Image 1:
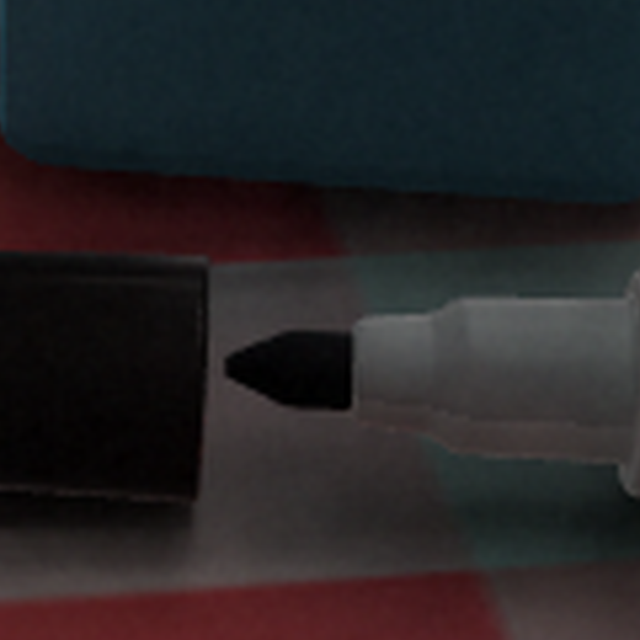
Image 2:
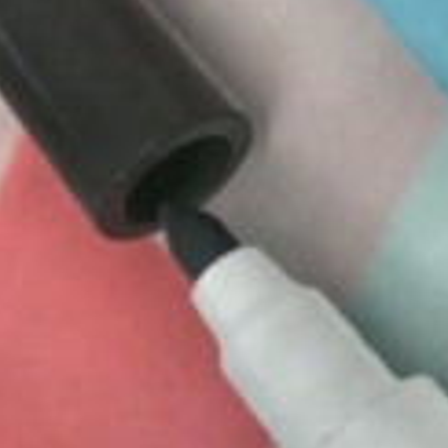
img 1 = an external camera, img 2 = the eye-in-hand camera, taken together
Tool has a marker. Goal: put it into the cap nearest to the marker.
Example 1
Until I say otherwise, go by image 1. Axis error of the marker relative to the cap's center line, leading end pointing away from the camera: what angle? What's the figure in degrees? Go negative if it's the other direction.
-0.7
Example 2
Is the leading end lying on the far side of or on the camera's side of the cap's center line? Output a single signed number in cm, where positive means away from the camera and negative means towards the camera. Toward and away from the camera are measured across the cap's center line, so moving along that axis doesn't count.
-0.20
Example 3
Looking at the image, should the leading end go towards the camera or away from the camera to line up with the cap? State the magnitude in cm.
0.20 cm away
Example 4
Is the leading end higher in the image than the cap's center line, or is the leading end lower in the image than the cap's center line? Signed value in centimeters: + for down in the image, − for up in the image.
-0.09
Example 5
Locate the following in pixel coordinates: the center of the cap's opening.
[205, 378]
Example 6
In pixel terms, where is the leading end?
[225, 366]
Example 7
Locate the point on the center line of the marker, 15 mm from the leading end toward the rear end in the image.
[456, 375]
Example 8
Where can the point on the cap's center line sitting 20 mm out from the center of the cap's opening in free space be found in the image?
[510, 394]
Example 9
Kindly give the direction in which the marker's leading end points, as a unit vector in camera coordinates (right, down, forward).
[-1.00, -0.04, -0.01]
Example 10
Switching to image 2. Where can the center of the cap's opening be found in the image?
[179, 179]
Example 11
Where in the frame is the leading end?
[166, 202]
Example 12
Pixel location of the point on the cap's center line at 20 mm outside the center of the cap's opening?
[319, 354]
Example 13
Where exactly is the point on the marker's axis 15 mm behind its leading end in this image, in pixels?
[272, 332]
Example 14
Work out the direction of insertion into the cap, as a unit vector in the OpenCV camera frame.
[-0.63, -0.70, 0.33]
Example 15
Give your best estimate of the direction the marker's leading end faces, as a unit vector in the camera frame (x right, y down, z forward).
[-0.64, -0.69, 0.34]
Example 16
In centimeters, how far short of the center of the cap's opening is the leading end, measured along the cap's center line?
0.13 cm
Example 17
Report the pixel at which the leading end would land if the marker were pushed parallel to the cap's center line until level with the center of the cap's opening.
[157, 191]
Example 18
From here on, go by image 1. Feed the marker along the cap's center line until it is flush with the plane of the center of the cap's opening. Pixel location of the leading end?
[205, 365]
